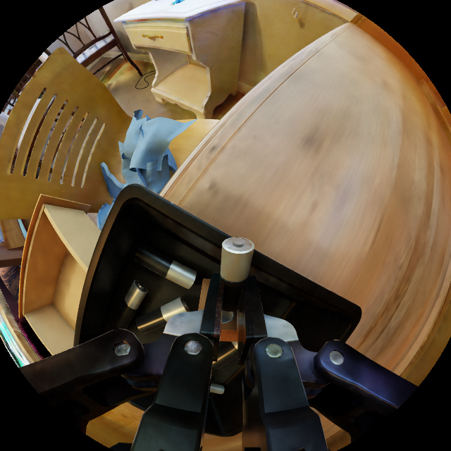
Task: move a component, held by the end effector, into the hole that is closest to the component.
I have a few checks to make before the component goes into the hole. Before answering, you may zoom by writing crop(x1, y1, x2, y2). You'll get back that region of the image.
crop(180, 240, 280, 340)
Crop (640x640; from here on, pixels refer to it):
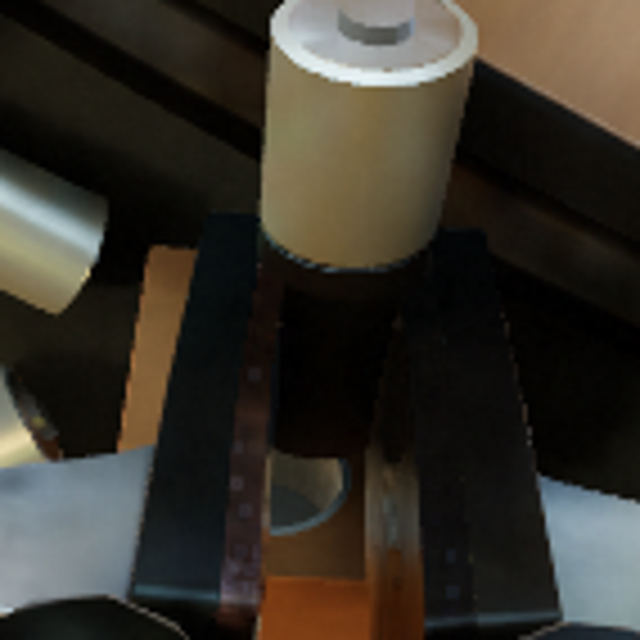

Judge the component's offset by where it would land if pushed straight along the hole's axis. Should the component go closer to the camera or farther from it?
Closer

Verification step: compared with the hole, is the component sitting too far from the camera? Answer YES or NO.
YES

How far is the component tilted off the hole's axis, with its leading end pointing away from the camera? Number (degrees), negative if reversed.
1

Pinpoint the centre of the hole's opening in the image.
(262, 474)

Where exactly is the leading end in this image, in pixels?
(319, 416)

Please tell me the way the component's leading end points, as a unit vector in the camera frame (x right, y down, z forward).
[-0.06, 0.84, 0.55]

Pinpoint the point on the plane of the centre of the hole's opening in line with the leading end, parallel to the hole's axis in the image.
(310, 464)

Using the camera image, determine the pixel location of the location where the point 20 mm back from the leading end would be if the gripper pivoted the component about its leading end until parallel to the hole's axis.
(344, 271)
